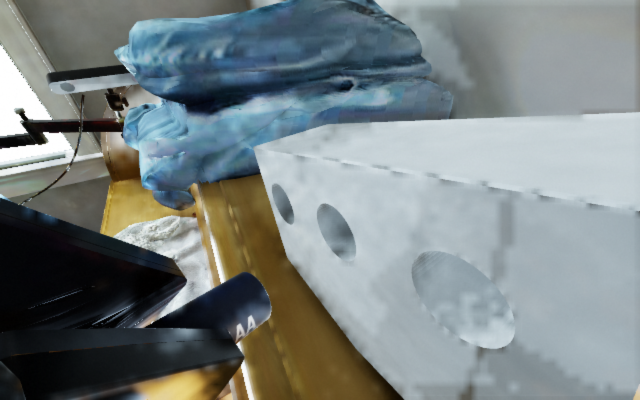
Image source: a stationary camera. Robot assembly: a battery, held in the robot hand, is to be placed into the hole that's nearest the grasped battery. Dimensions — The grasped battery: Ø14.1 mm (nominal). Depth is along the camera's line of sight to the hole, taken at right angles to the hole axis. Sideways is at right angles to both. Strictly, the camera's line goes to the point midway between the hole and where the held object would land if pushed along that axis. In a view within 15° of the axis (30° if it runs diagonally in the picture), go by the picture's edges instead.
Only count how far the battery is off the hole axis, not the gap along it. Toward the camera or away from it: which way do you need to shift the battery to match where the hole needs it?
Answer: Toward

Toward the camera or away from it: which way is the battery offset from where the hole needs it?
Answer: Away

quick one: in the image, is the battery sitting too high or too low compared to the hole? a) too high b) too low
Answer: b

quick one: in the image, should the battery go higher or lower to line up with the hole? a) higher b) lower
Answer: a

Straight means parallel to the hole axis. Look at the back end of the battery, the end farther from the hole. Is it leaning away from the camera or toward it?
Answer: Toward it

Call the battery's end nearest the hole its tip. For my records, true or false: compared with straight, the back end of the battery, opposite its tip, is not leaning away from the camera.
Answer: True
